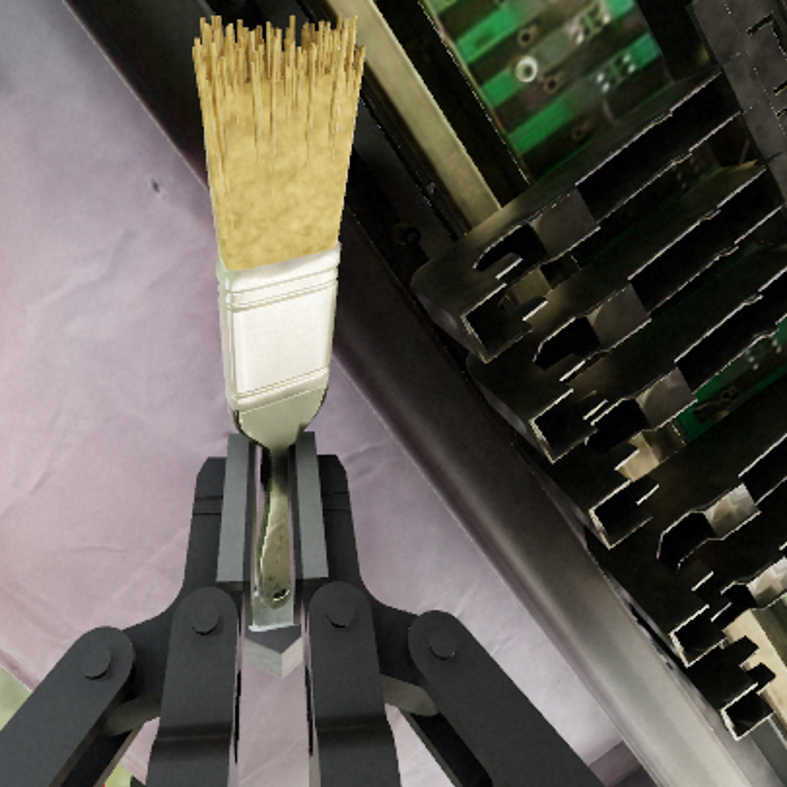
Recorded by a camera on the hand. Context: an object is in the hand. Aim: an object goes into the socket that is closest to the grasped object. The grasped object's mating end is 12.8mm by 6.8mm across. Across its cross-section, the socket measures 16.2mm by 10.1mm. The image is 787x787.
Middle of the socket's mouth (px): (276,607)
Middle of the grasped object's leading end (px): (276,599)
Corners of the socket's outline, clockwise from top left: (251,596), (298,588), (302,619), (253,628)
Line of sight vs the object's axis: 23°
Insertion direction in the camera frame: [-0.03, 0.77, 0.63]
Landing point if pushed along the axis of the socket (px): (276,600)
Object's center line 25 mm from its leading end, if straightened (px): (274,564)
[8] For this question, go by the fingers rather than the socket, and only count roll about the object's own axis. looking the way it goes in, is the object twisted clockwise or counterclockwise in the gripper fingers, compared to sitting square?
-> counterclockwise
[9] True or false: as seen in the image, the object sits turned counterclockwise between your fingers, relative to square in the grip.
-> True
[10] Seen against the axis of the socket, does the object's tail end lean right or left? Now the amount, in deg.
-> 1° right
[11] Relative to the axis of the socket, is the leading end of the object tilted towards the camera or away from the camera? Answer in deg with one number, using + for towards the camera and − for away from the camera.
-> +1
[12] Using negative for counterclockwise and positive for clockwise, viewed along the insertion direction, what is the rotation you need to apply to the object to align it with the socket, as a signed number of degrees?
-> +15°
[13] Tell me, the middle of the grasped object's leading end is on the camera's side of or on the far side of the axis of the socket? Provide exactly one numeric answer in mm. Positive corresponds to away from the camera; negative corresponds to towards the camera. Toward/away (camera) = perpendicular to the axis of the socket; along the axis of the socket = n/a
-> +2.3
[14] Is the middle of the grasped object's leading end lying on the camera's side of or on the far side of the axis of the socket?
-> Far side
